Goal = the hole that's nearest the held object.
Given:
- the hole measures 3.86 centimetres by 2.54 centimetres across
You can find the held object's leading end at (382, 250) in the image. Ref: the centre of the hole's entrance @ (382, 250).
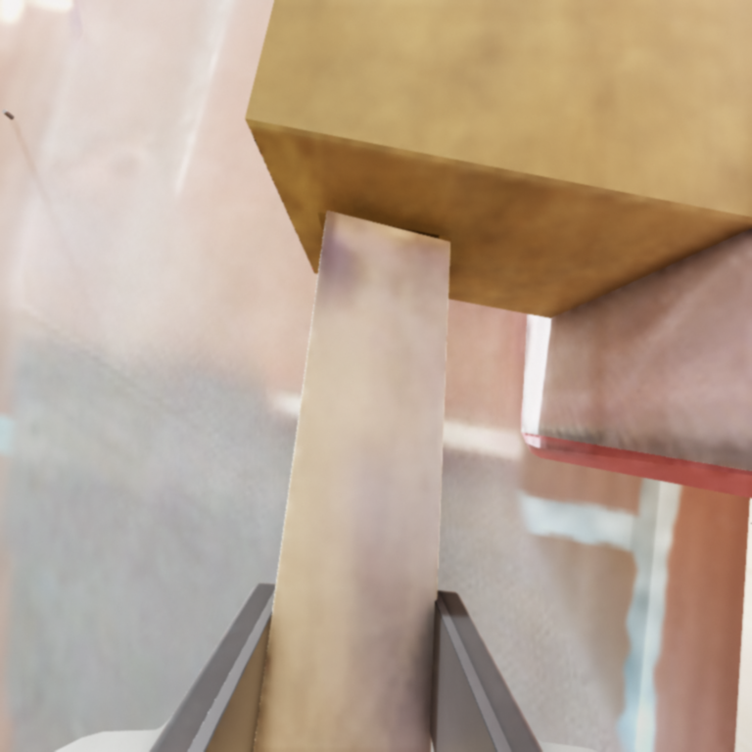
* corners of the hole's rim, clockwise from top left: (317, 211), (452, 237), (431, 278), (330, 259)
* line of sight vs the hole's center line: 60°
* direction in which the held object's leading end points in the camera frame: [0.09, -0.98, 0.18]
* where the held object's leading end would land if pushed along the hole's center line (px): (385, 234)
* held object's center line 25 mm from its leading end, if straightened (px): (366, 333)
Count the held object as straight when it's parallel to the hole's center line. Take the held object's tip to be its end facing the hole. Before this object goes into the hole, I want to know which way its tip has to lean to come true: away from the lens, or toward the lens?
Toward the lens
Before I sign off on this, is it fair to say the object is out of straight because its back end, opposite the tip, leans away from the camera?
No
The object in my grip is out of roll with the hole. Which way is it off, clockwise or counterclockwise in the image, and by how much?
Clockwise, by 10°.
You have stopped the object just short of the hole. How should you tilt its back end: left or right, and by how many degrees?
Left, 5°
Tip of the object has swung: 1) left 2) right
1
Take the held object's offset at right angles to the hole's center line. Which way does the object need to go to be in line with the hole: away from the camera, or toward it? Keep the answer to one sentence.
It needs to go away from the camera.
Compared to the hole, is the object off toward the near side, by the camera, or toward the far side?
Toward the near side, 8.8 mm.
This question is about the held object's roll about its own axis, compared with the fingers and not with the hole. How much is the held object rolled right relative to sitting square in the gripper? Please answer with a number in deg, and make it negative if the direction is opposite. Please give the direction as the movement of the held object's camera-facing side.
10
